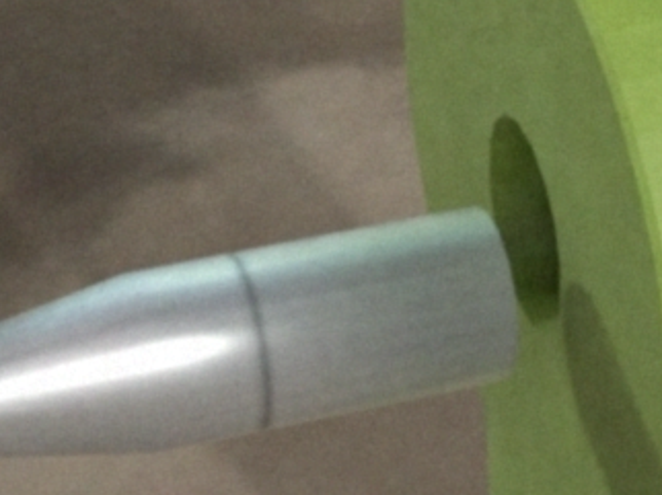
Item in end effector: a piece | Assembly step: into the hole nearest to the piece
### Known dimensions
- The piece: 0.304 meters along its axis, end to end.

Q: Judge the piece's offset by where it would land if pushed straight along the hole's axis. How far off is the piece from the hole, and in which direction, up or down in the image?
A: 4.9 mm down

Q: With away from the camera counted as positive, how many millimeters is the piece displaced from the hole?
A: -4.8 mm
